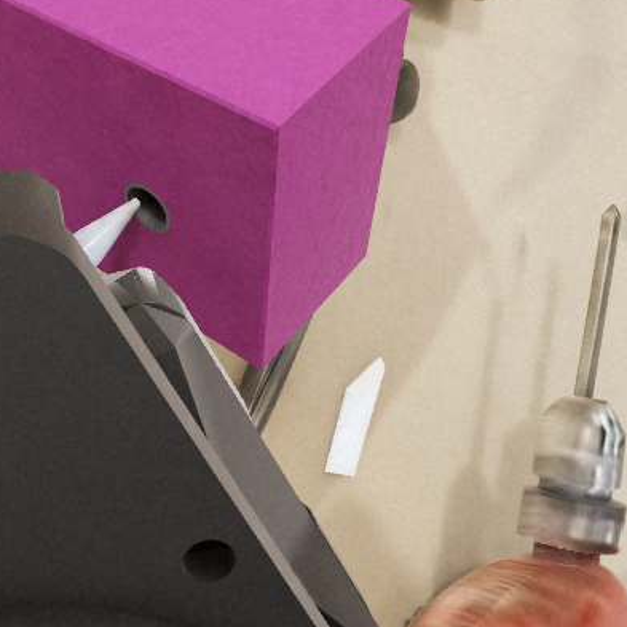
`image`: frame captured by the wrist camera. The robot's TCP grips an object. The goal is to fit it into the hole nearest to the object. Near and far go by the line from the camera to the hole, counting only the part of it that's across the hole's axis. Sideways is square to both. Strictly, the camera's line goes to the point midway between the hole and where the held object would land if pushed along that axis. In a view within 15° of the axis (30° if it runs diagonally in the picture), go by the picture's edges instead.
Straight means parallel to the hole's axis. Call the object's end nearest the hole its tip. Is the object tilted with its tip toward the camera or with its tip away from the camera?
It's tilted 4.9° with its tip toward the camera.
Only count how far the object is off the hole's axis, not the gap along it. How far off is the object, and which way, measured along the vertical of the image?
2.1 mm toward the top
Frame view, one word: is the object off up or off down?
up
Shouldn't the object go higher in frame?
No
